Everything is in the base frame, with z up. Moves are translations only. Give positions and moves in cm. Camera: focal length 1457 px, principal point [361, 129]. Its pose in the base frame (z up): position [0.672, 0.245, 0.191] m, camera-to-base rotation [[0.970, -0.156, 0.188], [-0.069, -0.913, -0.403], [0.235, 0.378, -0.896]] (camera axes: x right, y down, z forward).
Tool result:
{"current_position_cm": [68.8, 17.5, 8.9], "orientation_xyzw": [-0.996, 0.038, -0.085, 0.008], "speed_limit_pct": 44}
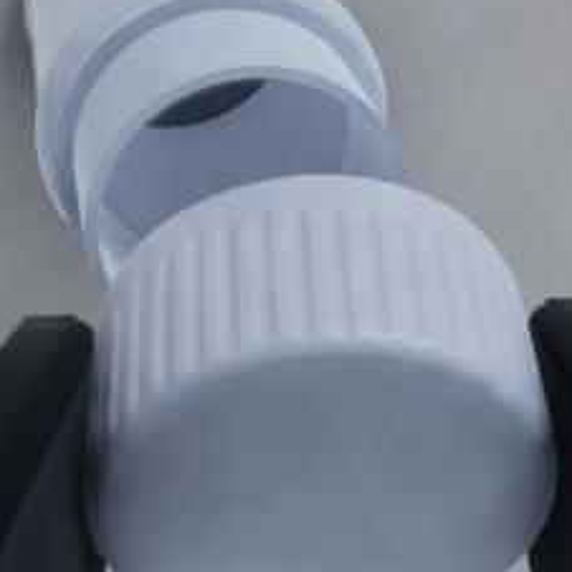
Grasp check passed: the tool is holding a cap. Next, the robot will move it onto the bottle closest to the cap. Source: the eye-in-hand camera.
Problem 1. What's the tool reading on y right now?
17.5
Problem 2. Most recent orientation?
[-0.996, 0.038, -0.085, 0.008]
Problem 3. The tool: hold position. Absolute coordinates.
[68.8, 17.5, 8.9]
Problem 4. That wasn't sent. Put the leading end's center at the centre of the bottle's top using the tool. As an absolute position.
[68.6, 17.8, 7.2]
